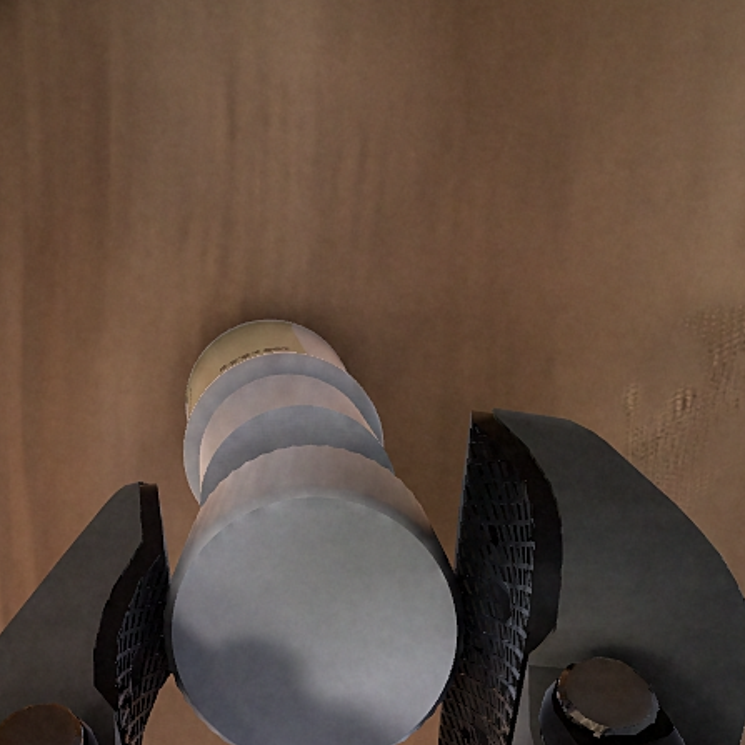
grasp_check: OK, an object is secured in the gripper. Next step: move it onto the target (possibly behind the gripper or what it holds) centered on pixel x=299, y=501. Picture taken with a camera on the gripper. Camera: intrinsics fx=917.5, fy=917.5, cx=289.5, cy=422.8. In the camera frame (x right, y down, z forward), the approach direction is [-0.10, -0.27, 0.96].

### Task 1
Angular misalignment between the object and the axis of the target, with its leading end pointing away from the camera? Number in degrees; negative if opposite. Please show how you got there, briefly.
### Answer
Leading end at (311, 568)
20 mm back along its center line: (313, 622)
If it were straight, that would be at (330, 635)
The difference has a component of 17.2 px nearer to the camera
At about 7.22 px/mm, that's 17.2 / 7.22 = 2.4 mm
Its back end leans asin(2.4 / 20) = 7° that way, so its leading end points further from the camera
Final answer: 7

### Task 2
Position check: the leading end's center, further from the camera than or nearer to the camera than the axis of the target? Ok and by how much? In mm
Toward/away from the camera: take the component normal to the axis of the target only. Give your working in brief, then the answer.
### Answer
Leading end at (311, 568), target at (299, 501)
Gap along the axis ≈ 17.0 mm
Pushed straight on, it lands at (298, 524)
Its miss has a component of 22.0 px further from the camera
Scale that way ≈ 5.74 px/mm
Offset = 22.0 / 5.74 = 3.8 mm
Final answer: further, 3.8 mm

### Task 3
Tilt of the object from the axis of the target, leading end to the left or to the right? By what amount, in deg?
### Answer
right, 5°

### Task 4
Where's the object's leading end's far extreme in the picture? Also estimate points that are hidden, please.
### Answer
(344, 681)

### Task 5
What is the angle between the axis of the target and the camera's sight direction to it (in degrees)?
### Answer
21°

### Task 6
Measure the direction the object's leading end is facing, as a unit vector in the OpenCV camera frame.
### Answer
[0.01, -0.18, 0.98]
